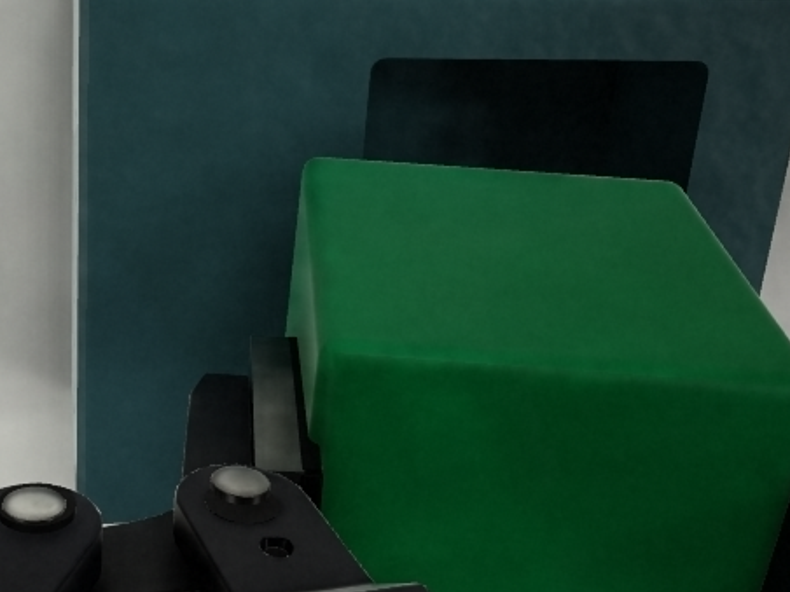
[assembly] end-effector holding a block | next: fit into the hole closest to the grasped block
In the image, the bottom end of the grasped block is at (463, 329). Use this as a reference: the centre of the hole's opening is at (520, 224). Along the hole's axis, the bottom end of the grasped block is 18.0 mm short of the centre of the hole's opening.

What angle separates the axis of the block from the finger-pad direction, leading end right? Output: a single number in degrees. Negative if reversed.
0
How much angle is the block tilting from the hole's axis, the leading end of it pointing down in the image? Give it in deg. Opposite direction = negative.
-4
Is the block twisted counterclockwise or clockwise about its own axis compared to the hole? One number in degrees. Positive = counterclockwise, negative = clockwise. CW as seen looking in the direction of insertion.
-1
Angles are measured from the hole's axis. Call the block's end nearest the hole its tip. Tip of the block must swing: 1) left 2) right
1
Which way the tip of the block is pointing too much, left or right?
It points too much to the right.
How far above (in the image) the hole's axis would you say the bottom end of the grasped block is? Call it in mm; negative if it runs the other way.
-8
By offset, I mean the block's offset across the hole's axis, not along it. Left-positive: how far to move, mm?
-13 mm
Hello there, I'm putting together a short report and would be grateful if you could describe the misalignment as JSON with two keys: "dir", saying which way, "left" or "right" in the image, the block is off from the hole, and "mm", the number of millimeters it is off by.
{"dir": "left", "mm": 13}
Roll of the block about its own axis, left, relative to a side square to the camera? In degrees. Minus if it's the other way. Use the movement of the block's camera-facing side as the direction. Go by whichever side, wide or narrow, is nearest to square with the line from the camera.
-22
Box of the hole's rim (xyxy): [343, 57, 711, 377]
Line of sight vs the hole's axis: 29 degrees
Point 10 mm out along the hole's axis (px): (543, 250)
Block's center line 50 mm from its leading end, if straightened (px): (604, 542)
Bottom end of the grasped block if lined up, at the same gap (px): (564, 273)
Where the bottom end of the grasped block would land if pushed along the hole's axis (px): (428, 277)
